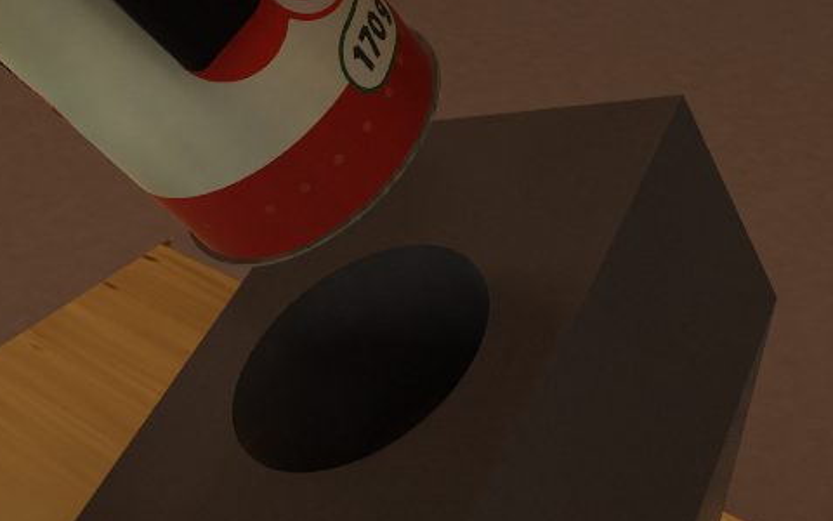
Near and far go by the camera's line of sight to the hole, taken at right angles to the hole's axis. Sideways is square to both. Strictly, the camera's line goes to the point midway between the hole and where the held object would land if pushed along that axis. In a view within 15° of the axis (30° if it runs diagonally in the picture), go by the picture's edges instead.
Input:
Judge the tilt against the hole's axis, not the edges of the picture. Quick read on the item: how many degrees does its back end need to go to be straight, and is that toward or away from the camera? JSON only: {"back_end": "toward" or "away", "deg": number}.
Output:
{"back_end": "away", "deg": 8}
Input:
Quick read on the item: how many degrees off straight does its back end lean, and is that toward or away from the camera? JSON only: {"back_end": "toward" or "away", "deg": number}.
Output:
{"back_end": "toward", "deg": 8}
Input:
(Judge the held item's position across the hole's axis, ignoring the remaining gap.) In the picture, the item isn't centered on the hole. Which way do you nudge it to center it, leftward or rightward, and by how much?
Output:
Leftward, 13.3 mm
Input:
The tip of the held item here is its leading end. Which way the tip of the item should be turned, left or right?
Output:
It should be turned to the left.
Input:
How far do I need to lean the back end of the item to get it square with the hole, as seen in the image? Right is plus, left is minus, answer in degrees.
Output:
7°
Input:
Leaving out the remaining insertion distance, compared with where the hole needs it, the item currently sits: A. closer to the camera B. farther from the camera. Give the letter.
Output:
B
